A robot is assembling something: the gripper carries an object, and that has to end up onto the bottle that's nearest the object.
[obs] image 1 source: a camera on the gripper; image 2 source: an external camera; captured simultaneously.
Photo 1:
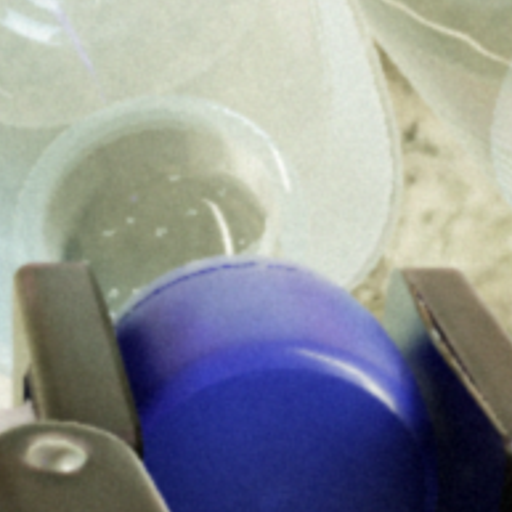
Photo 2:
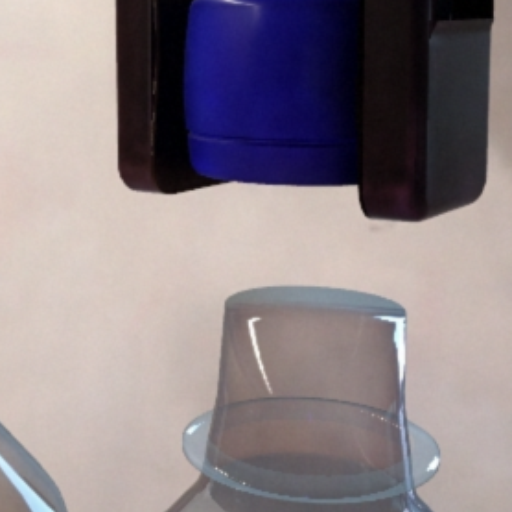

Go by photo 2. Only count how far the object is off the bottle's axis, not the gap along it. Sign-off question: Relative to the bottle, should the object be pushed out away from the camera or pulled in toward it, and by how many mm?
In toward the camera, 2.7 mm

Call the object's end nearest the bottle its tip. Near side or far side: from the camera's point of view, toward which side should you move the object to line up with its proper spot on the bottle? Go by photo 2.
Near side

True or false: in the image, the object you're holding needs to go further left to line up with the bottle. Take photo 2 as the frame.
False

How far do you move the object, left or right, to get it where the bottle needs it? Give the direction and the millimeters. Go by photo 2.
2.0 mm right

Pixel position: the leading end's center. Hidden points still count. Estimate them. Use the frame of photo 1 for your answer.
[232, 389]

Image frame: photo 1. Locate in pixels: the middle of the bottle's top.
[180, 304]

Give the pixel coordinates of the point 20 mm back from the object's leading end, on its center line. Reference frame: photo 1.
[269, 494]

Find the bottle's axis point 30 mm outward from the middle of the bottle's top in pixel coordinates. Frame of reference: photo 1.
[221, 442]

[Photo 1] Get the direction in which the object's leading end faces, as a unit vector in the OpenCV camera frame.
[0.01, -0.41, 0.91]

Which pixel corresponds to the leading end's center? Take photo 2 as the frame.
[304, 171]

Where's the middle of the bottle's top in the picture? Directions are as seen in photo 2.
[314, 306]

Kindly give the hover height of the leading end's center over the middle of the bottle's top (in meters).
0.0167 m

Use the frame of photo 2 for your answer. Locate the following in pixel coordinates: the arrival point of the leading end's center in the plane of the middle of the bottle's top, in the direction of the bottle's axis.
[298, 300]

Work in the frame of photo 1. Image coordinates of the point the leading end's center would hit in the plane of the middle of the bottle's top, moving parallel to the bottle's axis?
[209, 316]

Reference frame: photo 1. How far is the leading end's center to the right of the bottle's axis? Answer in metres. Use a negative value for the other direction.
0.0024

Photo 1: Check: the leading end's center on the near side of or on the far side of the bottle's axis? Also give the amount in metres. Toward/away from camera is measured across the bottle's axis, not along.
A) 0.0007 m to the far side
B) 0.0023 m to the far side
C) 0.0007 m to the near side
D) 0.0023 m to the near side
B
